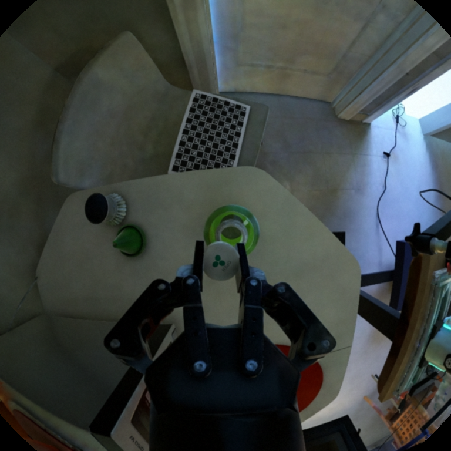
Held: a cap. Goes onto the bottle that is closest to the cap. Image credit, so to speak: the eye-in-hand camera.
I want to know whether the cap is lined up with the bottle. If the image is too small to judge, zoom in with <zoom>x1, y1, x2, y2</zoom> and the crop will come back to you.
<zoom>170, 190, 290, 310</zoom>
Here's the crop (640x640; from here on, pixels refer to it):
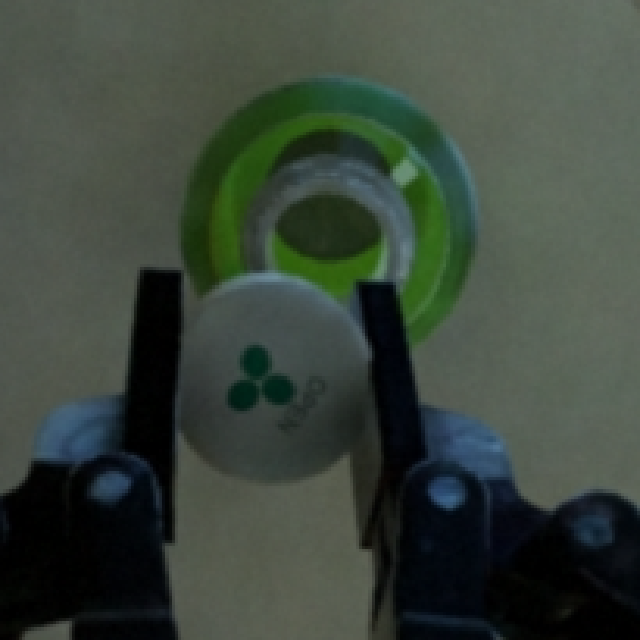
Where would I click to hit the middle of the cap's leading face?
(266, 366)
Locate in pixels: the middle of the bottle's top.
(327, 254)
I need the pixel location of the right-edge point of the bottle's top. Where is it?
(402, 254)
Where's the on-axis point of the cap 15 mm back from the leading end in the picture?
(272, 384)
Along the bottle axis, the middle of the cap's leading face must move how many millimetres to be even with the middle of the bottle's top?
Can't tell exactly from nearly end-on: about 7 to 26 mm. A side view would help.
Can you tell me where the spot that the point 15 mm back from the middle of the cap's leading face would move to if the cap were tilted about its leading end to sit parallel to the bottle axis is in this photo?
(259, 388)
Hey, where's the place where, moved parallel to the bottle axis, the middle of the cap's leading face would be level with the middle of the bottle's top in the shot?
(270, 352)
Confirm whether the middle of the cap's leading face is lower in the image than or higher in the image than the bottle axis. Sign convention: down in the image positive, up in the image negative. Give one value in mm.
+16.5
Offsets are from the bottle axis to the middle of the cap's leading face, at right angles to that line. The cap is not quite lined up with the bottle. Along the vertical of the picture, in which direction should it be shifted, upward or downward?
Upward
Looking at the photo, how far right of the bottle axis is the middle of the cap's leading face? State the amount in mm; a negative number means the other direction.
-9.4
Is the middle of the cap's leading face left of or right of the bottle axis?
left
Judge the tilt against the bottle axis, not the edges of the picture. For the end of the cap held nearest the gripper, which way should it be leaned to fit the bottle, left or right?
left
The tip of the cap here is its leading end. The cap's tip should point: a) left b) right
b
